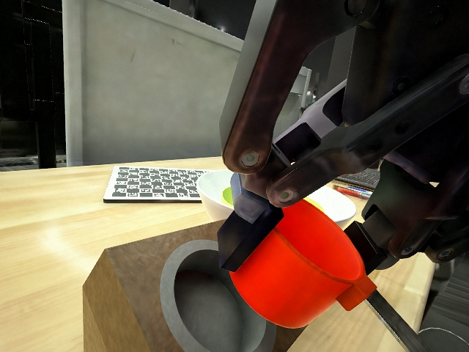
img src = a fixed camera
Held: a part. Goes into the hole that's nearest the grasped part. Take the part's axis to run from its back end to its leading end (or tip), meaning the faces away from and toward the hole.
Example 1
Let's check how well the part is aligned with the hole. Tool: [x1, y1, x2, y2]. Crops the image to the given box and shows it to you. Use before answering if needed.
[60, 72, 340, 352]
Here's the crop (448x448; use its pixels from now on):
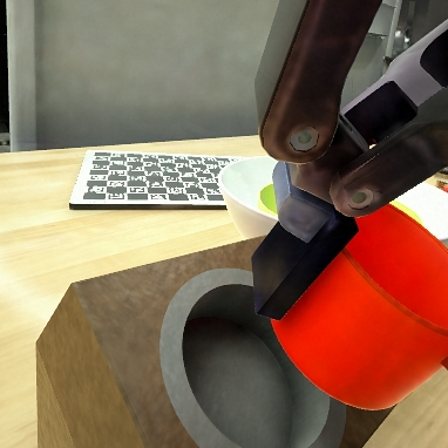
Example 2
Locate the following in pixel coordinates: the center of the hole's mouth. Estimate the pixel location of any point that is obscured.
[261, 358]
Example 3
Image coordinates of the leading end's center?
[335, 330]
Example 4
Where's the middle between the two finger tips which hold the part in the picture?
[340, 320]
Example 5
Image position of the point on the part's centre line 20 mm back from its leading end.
[373, 288]
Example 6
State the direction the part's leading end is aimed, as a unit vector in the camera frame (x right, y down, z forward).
[-0.50, 0.76, 0.41]
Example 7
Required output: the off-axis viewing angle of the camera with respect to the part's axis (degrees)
54 degrees
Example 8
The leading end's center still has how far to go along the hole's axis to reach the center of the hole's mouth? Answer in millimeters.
20.0 mm
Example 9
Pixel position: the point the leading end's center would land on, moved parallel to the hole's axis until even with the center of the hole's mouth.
[297, 362]
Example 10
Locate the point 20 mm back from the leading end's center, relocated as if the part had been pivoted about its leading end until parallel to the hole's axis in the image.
[378, 294]
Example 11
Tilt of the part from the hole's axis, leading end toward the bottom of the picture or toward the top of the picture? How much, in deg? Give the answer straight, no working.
Down, 5 degrees
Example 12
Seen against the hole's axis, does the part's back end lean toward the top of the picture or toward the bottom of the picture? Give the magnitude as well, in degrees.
Up, 5 degrees
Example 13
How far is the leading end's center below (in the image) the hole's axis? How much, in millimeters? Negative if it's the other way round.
+8.0
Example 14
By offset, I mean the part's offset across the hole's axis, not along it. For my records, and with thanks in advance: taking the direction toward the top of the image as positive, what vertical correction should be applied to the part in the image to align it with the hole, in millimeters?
+8.0 mm
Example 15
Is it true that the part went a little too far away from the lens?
Yes
